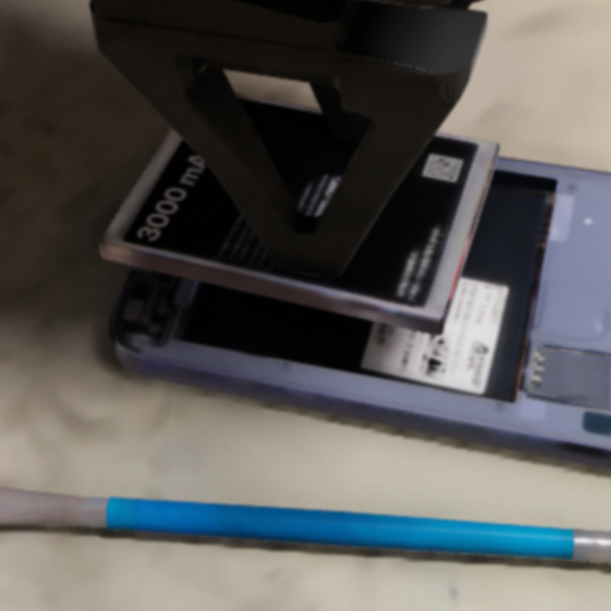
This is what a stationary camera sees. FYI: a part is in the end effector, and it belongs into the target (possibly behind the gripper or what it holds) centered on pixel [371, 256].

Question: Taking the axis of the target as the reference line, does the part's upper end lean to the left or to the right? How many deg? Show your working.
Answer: Lower end at [306, 206]
10 mm back along its center line: [307, 174]
If it were straight, that would be at [304, 179]
The difference has a component of 3.3 px to the right
At about 4.34 px/mm, that's 3.3 / 4.34 = 0.8 mm
Its upper end leans asin(0.8 / 10) = 5° that way, so its lower end points to the left
Answer: 5 degrees right
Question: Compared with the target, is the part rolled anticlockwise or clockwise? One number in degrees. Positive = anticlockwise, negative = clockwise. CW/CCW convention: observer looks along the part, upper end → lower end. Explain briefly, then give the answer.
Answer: Across its lower end, its midline runs from [151, 173] to [472, 241]
Matched to the target, that would run from [149, 178] to [473, 237]
So it's rolled about 2° clockwise
Answer: -2
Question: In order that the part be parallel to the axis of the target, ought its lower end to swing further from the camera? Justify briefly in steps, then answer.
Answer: Lower end at [306, 206]
10 mm back along its center line: [307, 174]
If it were straight, that would be at [304, 179]
The difference has a component of 4.8 px further from the camera
At about 3.28 px/mm, that's 4.8 / 3.28 = 1.5 mm
Its upper end leans asin(1.5 / 10) = 9° that way, so its lower end points nearer to the camera
Answer: Yes
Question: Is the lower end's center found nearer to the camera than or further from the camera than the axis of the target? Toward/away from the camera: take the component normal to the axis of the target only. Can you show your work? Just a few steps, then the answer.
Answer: Lower end at [306, 206], target at [371, 256]
Gap along the axis ≈ 11.9 mm
Pushed straight in, it lands at [309, 237]
Its miss has a component of 23.2 px further from the camera
Scale that way ≈ 3.27 px/mm
Offset = 23.2 / 3.27 = 7.1 mm
Answer: Further
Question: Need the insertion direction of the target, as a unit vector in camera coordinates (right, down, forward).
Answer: [0.10, 0.60, 0.80]
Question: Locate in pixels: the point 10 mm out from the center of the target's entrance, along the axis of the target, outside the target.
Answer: [370, 230]
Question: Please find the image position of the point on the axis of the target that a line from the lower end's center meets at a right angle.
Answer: [370, 225]
